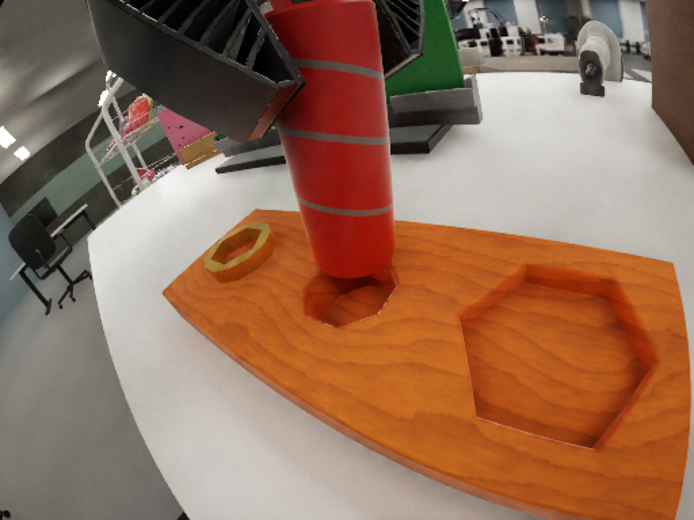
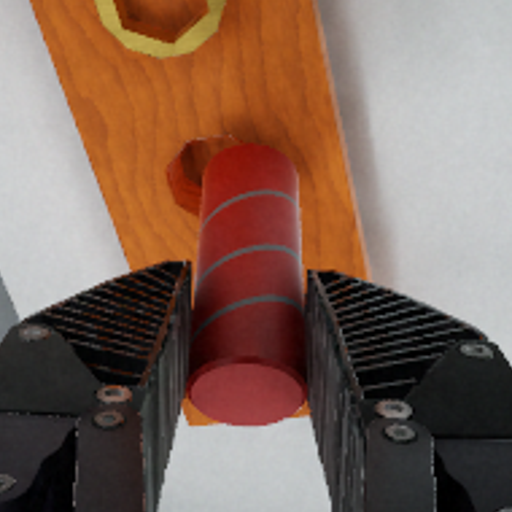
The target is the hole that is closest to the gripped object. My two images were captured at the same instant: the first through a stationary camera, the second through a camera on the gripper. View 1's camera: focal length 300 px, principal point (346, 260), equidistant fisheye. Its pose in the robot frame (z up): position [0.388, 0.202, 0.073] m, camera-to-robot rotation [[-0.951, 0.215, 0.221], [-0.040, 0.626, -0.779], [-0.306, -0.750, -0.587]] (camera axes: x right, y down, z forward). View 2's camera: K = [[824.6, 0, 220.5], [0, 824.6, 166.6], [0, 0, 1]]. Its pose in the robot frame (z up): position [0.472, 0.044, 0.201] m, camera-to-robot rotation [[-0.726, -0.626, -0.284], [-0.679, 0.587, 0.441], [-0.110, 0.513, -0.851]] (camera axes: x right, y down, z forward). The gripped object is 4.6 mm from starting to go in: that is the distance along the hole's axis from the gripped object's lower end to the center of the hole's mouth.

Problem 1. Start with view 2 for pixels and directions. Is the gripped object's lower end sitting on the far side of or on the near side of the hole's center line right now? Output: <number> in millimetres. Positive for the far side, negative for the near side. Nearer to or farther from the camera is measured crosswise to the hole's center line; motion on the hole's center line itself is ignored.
-6
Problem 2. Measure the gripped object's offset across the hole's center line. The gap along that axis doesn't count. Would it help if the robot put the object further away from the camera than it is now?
Yes
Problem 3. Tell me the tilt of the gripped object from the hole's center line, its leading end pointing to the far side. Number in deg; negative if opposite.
-9.9
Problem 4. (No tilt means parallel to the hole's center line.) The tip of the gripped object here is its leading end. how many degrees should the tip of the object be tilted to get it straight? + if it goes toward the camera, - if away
-9.9°
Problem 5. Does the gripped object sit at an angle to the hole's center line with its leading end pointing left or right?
left
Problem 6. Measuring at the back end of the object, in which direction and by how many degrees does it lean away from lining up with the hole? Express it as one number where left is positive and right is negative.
-5.4°
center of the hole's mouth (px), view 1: (347, 285)
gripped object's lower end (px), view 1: (354, 250)
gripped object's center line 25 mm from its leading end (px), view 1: (341, 173)
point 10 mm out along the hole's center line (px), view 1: (335, 258)
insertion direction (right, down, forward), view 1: [0.31, 0.75, 0.59]
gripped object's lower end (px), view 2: (250, 177)
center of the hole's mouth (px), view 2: (218, 181)
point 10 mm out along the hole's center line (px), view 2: (214, 202)
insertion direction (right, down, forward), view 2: [0.11, -0.51, 0.85]
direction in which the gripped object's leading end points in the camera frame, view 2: [0.04, -0.66, 0.75]
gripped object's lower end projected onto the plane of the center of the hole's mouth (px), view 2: (252, 168)
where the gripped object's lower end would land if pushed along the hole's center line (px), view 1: (358, 262)
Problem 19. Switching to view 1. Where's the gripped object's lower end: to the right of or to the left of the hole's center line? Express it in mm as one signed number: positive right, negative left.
5
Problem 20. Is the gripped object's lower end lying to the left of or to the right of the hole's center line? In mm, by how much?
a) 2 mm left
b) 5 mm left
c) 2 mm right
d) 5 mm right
d
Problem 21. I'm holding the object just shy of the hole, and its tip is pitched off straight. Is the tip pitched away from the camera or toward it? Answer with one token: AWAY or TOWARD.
AWAY
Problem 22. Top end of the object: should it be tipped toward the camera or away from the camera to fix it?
away
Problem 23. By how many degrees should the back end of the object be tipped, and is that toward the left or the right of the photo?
8.4°, toward the left.
